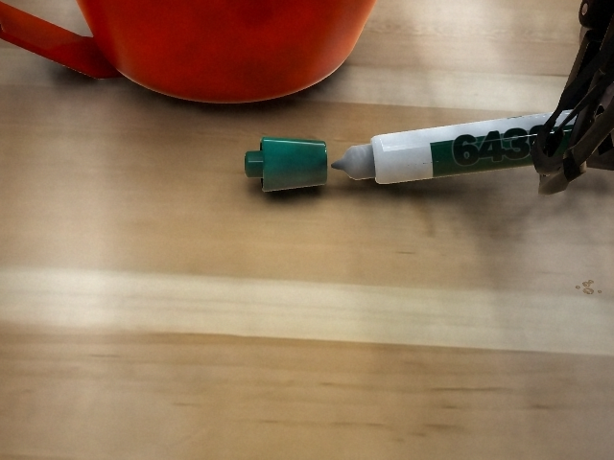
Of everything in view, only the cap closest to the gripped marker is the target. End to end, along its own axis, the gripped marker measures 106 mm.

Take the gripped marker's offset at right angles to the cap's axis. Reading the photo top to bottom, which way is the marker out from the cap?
Toward the bottom
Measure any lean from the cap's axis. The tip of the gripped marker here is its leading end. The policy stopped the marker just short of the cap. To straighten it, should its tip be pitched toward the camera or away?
Its tip should be pitched toward the camera.
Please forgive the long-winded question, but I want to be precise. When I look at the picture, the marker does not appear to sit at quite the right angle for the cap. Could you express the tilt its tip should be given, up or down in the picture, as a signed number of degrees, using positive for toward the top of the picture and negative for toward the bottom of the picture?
+6°
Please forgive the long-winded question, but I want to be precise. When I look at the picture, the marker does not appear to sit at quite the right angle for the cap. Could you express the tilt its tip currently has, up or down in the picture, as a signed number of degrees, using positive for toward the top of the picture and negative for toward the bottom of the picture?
-6°
